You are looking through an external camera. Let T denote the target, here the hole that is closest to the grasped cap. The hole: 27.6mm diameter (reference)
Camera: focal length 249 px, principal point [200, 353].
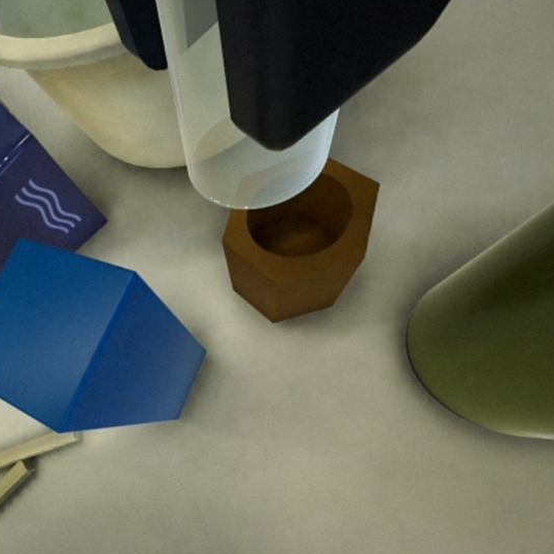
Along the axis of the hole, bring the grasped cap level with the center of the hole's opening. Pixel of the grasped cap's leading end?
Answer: [256, 246]
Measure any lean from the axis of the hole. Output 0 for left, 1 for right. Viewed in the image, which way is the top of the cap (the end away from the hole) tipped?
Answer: 1
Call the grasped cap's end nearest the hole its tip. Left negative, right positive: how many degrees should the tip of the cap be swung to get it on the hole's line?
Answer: 3°
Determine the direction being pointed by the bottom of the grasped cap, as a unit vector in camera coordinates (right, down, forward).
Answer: [0.18, 0.27, 0.95]
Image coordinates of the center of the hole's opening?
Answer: [297, 212]
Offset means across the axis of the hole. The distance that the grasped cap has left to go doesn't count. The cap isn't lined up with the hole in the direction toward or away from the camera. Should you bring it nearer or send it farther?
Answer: Farther
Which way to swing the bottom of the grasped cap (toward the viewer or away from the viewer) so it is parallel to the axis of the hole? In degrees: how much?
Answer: away, 3°
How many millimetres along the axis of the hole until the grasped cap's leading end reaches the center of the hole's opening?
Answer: 26.2 mm
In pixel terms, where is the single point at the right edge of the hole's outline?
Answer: [352, 209]
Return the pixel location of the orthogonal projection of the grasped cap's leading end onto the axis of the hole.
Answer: [317, 99]
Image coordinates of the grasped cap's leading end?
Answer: [254, 153]
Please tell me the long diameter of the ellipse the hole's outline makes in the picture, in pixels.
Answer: 108 px
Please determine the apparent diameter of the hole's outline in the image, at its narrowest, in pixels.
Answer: 84 px
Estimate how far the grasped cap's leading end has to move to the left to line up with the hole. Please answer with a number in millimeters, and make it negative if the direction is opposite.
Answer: -10.0
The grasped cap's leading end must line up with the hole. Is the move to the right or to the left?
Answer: right
